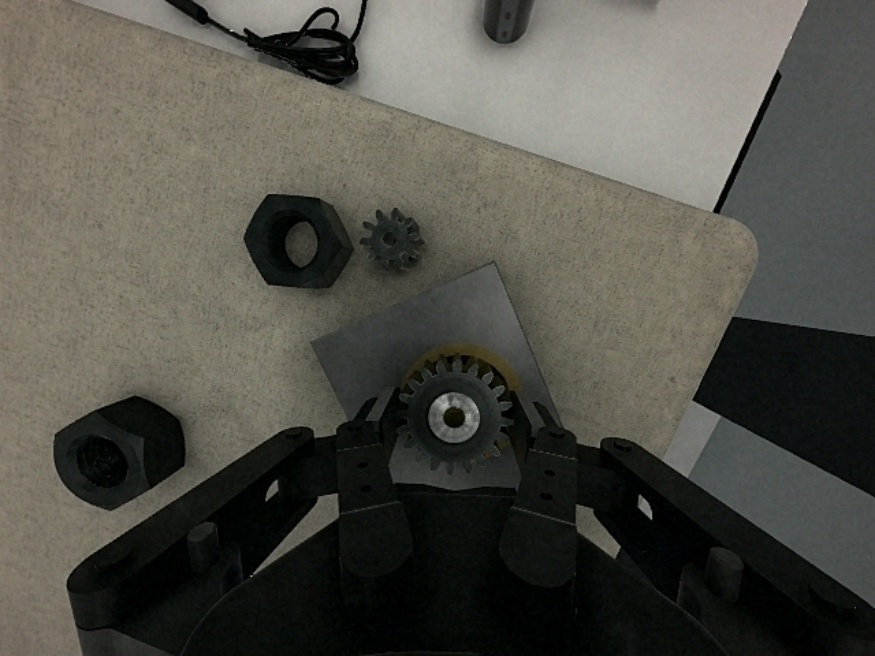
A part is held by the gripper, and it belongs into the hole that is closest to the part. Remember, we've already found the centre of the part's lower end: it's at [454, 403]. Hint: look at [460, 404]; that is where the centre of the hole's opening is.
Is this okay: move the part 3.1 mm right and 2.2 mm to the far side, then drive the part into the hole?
No. Tilt the part's tail end 5 degrees to the far side, pivoting on its leading end. Then make that move, and slide it straight in.
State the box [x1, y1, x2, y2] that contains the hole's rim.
[409, 355, 512, 452]
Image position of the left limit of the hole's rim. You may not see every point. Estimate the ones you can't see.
[409, 403]
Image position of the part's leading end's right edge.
[506, 405]
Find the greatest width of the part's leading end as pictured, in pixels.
105
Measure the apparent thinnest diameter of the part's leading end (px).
101
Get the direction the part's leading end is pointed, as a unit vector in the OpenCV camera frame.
[0.06, -0.07, 1.00]
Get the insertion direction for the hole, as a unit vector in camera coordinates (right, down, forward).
[0.06, -0.15, 0.99]
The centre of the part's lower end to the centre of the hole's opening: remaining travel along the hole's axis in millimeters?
4.5 mm
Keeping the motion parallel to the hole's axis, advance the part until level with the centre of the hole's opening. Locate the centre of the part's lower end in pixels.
[454, 400]
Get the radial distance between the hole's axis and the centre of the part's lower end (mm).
3.8
